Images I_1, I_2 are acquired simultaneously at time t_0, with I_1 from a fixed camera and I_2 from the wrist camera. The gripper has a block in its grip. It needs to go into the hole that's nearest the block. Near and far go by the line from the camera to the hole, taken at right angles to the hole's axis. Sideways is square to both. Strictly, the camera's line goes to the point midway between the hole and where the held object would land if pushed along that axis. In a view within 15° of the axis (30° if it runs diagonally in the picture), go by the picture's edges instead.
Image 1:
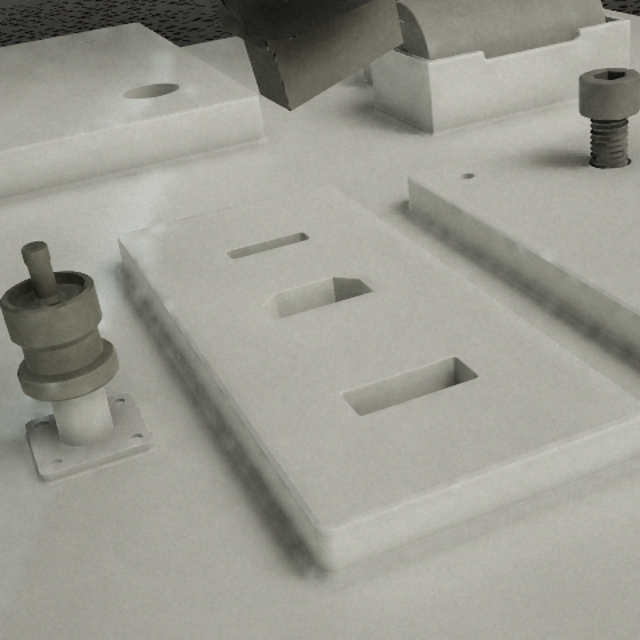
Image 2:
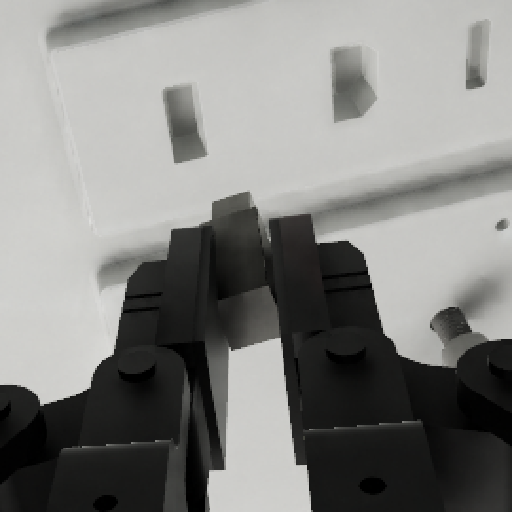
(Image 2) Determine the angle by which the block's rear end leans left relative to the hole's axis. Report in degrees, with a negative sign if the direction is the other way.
10.1
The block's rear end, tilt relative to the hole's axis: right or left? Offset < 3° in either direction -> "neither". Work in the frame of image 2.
left
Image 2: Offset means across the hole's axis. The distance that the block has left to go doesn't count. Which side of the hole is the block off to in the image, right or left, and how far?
Right, 2.9 mm
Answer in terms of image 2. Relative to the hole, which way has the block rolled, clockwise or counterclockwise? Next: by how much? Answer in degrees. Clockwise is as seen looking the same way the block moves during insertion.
counterclockwise, 12.2°
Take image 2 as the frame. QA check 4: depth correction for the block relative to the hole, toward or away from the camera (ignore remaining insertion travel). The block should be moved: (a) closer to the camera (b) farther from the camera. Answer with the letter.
b
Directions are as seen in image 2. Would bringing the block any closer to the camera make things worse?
Yes
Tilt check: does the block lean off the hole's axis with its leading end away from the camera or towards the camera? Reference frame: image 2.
away
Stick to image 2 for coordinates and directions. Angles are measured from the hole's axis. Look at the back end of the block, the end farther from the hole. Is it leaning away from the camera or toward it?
Toward it
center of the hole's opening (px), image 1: [409, 384]
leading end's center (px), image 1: [332, 68]
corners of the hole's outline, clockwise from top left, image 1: [339, 392], [454, 355], [479, 376], [360, 415]
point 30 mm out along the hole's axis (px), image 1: [391, 194]
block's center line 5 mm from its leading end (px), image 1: [323, 33]
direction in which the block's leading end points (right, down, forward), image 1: [0.20, 0.70, 0.68]
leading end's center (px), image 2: [248, 240]
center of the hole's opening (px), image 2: [185, 123]
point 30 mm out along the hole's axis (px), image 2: [217, 207]
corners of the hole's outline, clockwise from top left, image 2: [161, 89], [197, 80], [208, 156], [174, 164]
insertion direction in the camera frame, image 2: [-0.16, -0.65, 0.75]
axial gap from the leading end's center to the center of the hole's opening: 47.9 mm
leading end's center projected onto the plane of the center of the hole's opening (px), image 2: [191, 99]
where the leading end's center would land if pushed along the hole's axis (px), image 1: [369, 389]
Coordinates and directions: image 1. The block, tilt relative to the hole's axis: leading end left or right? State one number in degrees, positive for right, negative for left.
6.3
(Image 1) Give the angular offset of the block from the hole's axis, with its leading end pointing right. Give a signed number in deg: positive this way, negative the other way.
6.3
